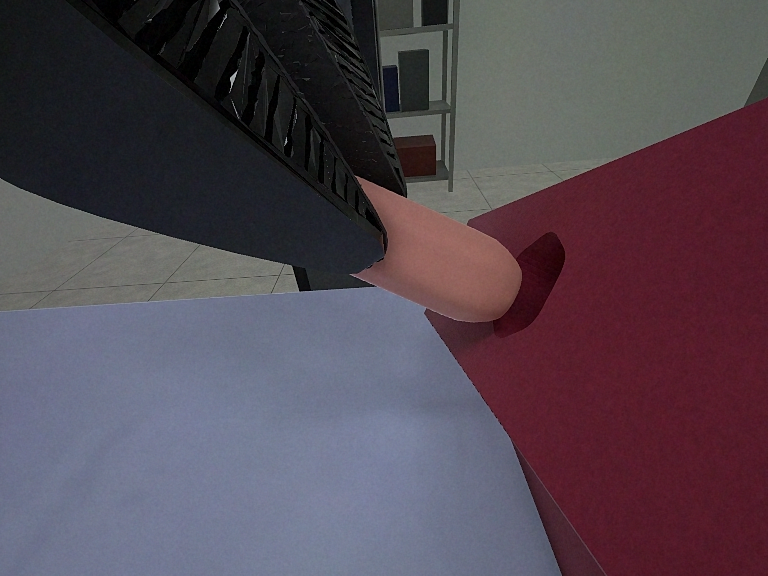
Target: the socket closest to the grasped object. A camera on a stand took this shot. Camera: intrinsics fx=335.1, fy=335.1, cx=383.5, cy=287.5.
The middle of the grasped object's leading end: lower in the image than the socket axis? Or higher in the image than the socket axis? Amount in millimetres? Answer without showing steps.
lower, 3 mm
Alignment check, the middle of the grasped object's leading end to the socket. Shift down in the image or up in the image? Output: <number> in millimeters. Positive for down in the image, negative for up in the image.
-3
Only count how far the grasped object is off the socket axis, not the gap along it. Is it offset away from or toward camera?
Away
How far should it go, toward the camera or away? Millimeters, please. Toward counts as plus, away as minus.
+2 mm
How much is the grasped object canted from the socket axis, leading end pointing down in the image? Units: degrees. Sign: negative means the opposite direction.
-1.2
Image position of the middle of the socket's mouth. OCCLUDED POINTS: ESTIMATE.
(523, 285)
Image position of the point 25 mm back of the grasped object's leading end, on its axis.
(408, 250)
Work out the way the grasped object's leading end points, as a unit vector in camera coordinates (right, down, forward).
[0.92, 0.40, 0.04]
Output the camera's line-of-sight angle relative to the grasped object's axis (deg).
69.0°
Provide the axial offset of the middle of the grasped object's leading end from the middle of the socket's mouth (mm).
2 mm
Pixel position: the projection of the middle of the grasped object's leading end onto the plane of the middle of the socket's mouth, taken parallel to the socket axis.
(513, 297)
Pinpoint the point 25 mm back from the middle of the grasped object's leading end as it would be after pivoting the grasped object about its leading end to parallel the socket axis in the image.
(408, 248)
